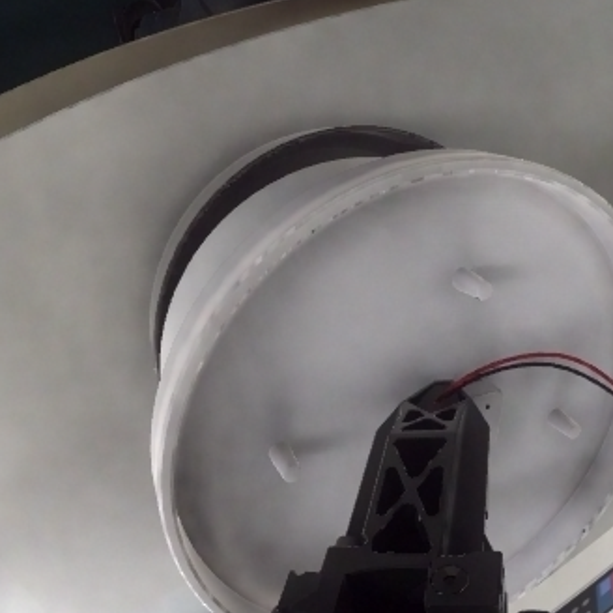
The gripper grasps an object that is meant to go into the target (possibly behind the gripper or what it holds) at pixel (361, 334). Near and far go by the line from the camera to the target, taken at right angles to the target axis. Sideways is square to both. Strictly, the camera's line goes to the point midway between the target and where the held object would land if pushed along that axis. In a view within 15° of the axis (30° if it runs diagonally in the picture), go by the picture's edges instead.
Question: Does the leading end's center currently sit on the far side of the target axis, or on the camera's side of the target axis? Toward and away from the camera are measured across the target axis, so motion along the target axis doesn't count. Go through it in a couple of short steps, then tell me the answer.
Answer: Leading end at (358, 355), target at (361, 334)
Gap along the axis ≈ 22.6 mm
Pushed straight in, it lands at (336, 336)
Its miss has a component of 18.4 px towards the camera
Scale that way ≈ 2.03 px/mm
Offset = 18.4 / 2.03 = 9.1 mm
=> camera's side
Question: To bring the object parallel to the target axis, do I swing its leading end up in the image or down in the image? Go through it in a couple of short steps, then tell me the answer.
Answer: Leading end at (358, 355)
50 mm back along its center line: (419, 417)
If it were straight, that would be at (424, 410)
The difference has a component of 8.2 px down in the image
At about 3.13 px/mm, that's 8.2 / 3.13 = 2.6 mm
Its rear end leans asin(2.6 / 50) = 3° that way, so its leading end points up in the image
=> down
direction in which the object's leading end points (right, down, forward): [-0.40, -0.44, 0.81]
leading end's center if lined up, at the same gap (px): (385, 353)
